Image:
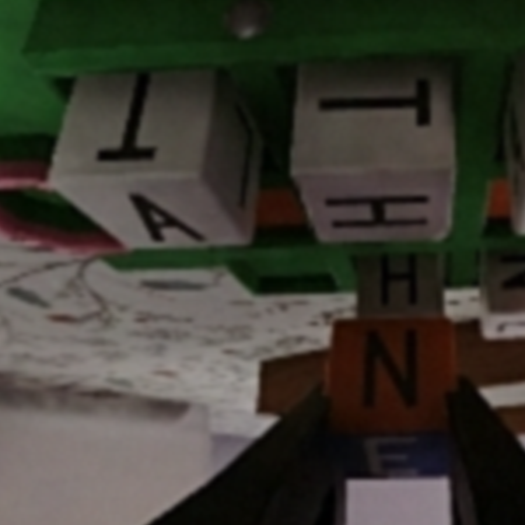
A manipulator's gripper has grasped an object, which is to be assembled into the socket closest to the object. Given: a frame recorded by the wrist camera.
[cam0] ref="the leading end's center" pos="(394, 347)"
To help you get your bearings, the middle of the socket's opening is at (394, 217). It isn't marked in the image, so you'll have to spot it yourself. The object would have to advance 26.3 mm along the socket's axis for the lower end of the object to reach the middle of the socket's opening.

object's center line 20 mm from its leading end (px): (393, 457)
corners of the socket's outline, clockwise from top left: (323, 188), (455, 183), (452, 240), (345, 244)
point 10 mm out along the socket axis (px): (394, 263)
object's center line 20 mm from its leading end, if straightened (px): (395, 466)
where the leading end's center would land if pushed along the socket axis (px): (394, 217)

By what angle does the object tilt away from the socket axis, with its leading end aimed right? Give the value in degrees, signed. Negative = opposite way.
1

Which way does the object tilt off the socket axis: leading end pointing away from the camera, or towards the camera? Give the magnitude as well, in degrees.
away, 19°

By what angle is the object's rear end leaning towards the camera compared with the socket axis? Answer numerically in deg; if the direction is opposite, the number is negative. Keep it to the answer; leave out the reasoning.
19
